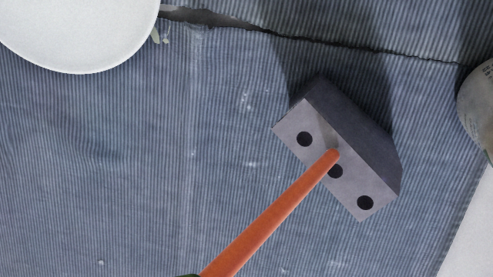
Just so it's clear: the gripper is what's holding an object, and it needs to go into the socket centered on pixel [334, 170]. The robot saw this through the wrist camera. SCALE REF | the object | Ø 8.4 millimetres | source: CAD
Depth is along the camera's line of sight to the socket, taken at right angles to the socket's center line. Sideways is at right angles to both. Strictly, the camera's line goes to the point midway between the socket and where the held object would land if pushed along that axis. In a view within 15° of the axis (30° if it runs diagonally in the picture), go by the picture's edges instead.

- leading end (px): (333, 154)
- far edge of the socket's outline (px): (331, 177)
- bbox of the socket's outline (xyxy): [326, 163, 343, 178]
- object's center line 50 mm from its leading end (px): (305, 182)
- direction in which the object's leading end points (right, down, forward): [0.43, -0.25, 0.87]
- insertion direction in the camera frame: [0.35, -0.33, 0.88]
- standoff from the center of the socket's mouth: 3.2 mm
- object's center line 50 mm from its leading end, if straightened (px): (313, 191)
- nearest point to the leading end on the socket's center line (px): (333, 173)
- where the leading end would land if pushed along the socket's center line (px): (334, 152)
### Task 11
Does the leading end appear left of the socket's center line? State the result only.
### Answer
yes
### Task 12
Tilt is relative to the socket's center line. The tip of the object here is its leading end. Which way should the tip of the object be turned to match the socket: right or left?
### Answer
Left
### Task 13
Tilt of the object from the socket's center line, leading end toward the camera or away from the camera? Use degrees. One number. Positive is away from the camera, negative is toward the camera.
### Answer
+2.3
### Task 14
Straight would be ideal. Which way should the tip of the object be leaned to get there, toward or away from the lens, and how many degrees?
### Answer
Toward the lens, 2.3°
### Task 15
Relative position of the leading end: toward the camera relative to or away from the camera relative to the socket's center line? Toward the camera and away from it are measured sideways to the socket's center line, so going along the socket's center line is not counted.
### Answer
toward
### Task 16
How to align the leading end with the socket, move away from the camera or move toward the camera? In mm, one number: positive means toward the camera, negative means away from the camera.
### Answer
-10.7
